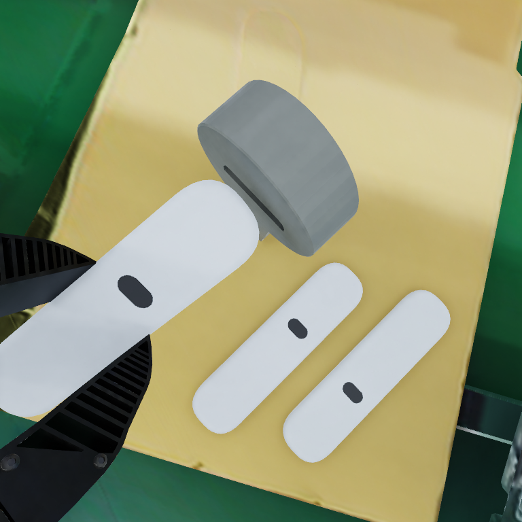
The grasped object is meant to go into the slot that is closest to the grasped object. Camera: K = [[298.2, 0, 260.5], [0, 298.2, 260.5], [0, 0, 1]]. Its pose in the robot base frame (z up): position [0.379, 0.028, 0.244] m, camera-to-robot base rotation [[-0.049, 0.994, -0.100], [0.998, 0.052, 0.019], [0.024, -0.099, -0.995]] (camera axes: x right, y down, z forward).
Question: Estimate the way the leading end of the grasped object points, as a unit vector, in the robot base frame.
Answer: [-0.61, 0.75, 0.25]

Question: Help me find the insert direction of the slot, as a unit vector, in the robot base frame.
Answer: [-0.72, 0.69, 0.00]

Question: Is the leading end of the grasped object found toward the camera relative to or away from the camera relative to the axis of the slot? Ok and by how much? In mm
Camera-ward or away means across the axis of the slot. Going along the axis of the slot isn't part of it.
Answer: toward, 17 mm

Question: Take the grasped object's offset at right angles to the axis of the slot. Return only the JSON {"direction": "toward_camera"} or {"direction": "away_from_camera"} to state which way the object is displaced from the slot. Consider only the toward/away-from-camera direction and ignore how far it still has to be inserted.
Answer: {"direction": "toward_camera"}

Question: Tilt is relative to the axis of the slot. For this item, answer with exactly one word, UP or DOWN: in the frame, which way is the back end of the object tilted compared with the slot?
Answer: UP

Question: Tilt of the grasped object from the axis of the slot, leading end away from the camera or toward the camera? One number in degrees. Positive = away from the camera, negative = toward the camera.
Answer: -15.6

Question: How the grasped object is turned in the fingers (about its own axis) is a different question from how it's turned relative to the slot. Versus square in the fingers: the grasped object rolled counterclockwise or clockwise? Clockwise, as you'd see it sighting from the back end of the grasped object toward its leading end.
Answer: clockwise

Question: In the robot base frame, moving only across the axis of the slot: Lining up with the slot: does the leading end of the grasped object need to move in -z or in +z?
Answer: -z

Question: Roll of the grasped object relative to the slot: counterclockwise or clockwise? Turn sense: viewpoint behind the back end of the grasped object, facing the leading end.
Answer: clockwise

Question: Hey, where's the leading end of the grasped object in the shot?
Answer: [244, 203]

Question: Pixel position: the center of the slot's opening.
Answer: [253, 197]

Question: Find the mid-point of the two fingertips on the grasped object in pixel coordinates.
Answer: [109, 312]

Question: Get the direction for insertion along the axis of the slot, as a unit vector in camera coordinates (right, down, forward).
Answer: [0.73, -0.68, 0.09]

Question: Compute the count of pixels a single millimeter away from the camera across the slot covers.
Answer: 0.5

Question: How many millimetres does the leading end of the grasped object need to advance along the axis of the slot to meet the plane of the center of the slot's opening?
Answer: 8 mm

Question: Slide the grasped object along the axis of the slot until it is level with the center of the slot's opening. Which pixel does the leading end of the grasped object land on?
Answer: [259, 190]

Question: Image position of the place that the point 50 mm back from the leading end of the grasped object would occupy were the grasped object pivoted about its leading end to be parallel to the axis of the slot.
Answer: [148, 290]

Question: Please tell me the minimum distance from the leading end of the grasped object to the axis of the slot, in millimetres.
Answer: 17 mm
